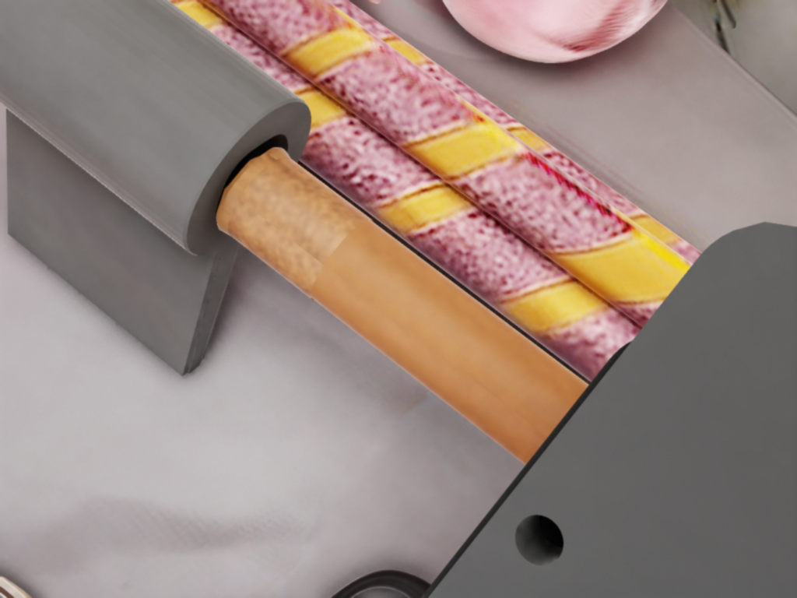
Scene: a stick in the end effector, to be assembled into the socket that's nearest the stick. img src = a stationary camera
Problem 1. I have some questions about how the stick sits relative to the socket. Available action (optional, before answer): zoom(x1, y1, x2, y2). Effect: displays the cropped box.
zoom(100, 0, 590, 490)
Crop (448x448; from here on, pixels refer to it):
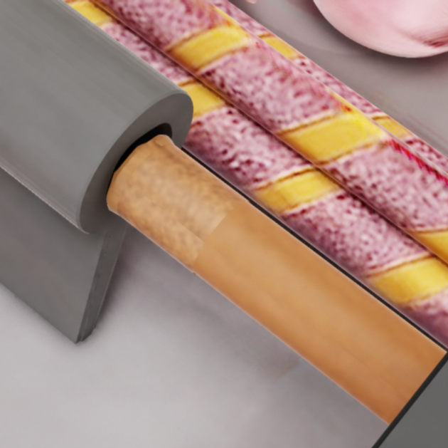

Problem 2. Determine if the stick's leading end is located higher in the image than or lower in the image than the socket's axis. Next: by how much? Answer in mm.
lower, 1.4 mm

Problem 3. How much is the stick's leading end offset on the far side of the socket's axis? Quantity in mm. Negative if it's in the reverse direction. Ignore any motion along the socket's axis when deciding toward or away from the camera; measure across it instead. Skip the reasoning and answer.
-1.8

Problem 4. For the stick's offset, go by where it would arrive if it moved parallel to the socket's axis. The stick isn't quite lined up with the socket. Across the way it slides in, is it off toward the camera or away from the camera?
toward

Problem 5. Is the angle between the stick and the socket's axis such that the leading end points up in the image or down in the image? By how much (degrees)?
0.0 deg

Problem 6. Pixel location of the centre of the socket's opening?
[138, 165]

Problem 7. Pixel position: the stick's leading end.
[134, 170]

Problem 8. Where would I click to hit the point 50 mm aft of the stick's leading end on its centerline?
[331, 321]

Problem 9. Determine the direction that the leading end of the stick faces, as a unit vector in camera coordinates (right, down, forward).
[-0.78, -0.60, 0.17]

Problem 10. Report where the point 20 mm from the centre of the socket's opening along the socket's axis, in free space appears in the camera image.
[214, 223]

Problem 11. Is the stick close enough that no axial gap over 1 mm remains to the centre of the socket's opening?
yes

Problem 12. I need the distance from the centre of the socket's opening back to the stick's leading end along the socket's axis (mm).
0.6 mm

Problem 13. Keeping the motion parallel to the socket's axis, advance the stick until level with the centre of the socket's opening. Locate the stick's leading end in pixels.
[132, 168]
